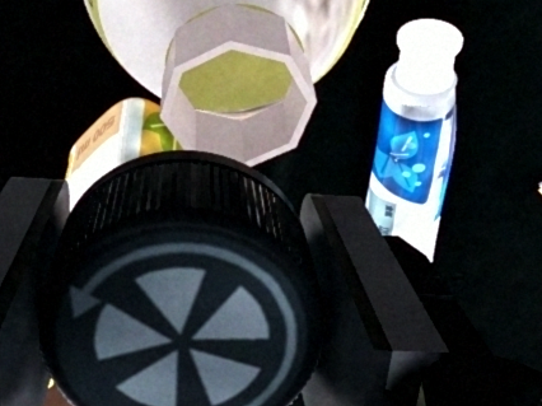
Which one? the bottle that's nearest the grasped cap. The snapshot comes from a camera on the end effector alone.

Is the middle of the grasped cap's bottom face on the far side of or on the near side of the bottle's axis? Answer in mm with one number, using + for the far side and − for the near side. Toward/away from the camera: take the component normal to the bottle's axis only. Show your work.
Leading end at (184, 264), bottle at (238, 109)
Gap along the axis ≈ 35.2 mm
Pushed straight on, it lands at (188, 105)
Its miss has a component of 5.1 px to the near side
Scale that way ≈ 4.99 px/mm
Offset = 5.1 / 4.99 = 1.0 mm
Final answer: -1.0
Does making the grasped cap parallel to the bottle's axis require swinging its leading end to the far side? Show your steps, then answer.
If it were straight, the grasped cap would be seen about 47° from end-on
It's seen about 31° from end-on
Its tail end leans 47 - 31 = 16° to the near side, so its leading end points to the far side
Final answer: No
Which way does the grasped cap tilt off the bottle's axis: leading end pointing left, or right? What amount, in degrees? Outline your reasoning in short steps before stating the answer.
Leading end at (184, 264)
10 mm back along its center line: (183, 309)
If it were straight, that would be at (182, 327)
The difference has a component of 1.4 px right
At about 8.62 px/mm, that's 1.4 / 8.62 = 0.2 mm
Its tail end leans asin(0.2 / 10) = 1° that way, so its leading end points left
Final answer: 1 deg left
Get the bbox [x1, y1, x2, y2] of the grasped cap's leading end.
[59, 149, 307, 364]
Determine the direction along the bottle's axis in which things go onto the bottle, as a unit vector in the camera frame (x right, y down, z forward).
[-0.03, -0.64, 0.76]
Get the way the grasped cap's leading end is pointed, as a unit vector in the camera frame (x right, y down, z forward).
[-0.04, -0.41, 0.91]
